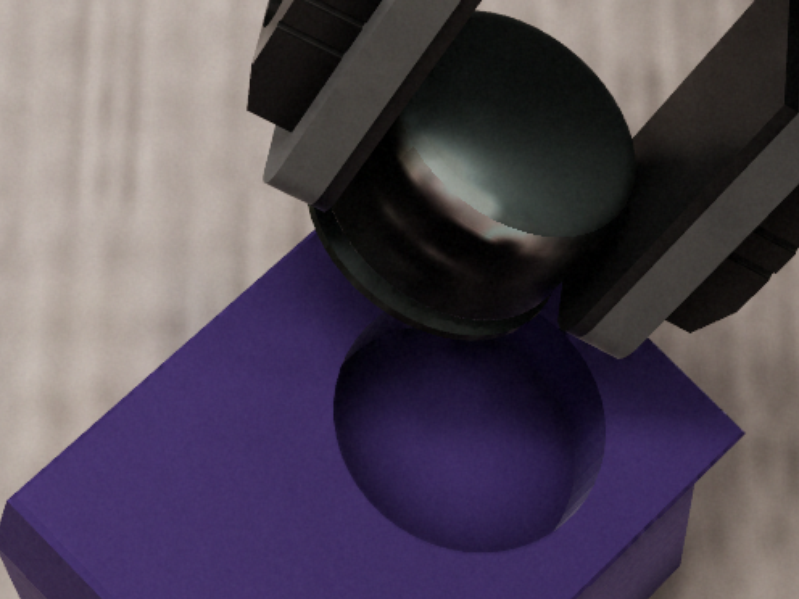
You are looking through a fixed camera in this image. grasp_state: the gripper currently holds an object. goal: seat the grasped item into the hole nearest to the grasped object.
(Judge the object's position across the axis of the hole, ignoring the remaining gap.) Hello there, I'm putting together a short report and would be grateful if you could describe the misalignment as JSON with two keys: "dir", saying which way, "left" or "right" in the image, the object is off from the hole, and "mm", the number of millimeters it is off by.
{"dir": "left", "mm": 7.1}

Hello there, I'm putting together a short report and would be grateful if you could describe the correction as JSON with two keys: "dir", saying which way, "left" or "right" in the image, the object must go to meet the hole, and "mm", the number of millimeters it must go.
{"dir": "right", "mm": 7.1}

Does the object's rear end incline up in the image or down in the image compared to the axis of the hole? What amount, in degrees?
12° up

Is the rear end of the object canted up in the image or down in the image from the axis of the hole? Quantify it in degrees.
12° up

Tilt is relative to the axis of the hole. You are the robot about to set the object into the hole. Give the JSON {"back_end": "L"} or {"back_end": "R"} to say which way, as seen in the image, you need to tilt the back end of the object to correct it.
{"back_end": "L"}

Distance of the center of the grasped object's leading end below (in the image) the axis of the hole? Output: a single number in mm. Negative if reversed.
-17.2

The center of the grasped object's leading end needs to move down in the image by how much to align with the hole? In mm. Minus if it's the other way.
17.2
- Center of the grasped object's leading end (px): (432, 220)
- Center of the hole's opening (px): (470, 419)
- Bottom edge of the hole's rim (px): (476, 552)
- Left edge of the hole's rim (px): (333, 413)
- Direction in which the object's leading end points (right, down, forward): [-0.36, 0.44, 0.82]
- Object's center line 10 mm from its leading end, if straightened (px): (457, 179)
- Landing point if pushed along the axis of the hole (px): (401, 269)
